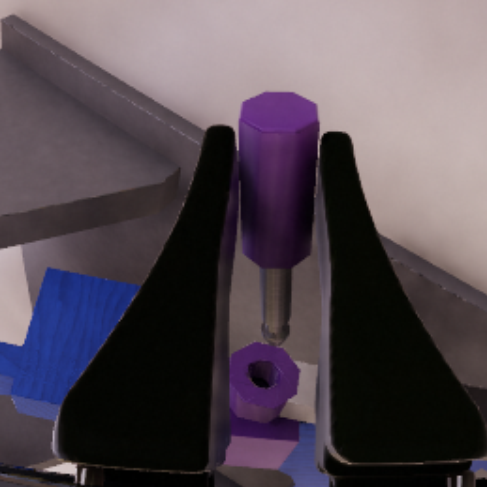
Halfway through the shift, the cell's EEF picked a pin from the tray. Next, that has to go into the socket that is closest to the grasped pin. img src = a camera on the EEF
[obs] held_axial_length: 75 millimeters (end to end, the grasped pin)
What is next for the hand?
Tilt the pin's rear end 13° right, pivoting on its leading end. Move the pin 0.8 mm right and 1.6 mm towards the camera. Then slide it straight in.
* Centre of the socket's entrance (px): (264, 374)
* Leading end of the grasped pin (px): (275, 341)
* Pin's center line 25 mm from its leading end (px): (276, 282)
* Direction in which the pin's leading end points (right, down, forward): [-0.05, 0.83, 0.56]
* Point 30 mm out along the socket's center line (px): (287, 322)
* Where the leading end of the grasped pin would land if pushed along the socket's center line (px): (263, 369)
